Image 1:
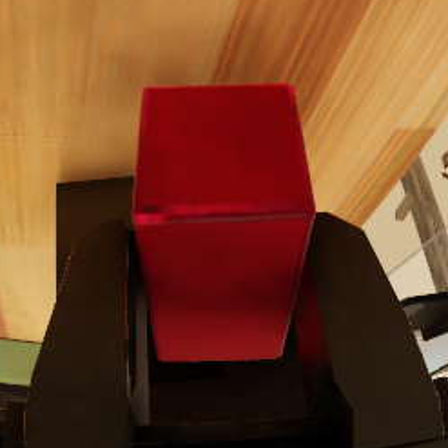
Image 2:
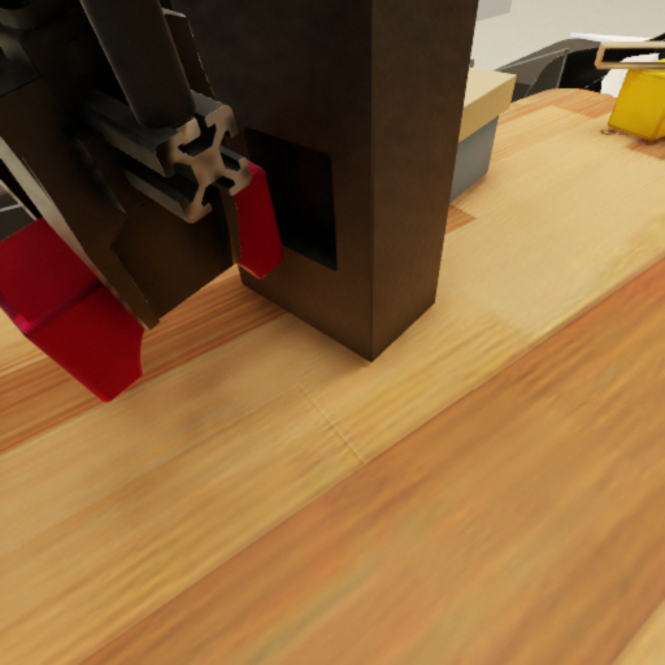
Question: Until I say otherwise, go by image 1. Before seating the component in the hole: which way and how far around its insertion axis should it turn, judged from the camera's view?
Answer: counterclockwise 6°
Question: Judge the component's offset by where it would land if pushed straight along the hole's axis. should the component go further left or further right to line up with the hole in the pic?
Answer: further left
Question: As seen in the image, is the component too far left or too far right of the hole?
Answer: Too far right
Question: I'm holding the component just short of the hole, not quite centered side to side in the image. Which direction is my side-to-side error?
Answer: Rightward.
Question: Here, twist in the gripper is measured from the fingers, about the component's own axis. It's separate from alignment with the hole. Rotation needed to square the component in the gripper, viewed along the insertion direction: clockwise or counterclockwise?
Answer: Counterclockwise
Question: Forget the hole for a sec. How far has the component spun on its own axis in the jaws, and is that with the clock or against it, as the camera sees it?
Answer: 2 degrees with the clock
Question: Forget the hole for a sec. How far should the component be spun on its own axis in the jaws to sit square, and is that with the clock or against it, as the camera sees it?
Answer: 2 degrees against the clock
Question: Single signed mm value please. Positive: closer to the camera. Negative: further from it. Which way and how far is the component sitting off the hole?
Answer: -1.2
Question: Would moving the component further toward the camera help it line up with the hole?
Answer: Yes
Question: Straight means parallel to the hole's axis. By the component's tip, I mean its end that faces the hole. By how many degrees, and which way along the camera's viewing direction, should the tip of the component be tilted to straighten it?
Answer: 8° away from the camera
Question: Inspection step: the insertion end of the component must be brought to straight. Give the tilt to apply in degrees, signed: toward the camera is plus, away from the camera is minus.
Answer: -8°
